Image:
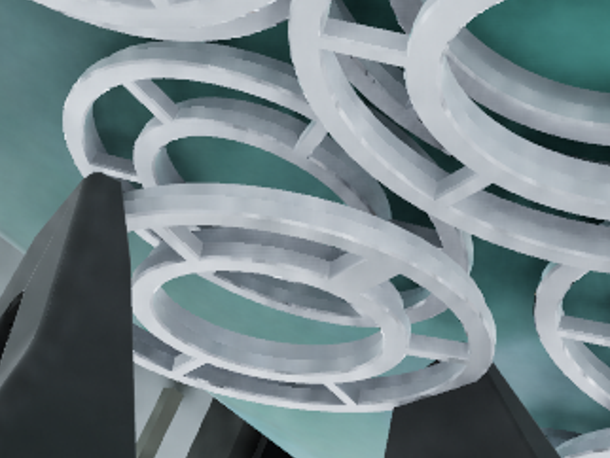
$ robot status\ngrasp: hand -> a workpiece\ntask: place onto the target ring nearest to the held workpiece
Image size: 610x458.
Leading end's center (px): [273, 293]
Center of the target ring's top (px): [256, 210]
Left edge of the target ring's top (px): [60, 117]
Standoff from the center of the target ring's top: 7.5 mm
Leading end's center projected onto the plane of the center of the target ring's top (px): [296, 242]
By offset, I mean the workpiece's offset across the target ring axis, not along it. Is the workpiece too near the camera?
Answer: No
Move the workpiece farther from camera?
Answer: No
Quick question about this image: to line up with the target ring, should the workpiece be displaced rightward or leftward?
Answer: It should be displaced leftward.
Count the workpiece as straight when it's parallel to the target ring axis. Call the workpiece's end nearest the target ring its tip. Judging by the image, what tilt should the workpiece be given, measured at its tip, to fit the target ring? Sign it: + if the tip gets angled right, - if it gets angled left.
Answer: 12.1°
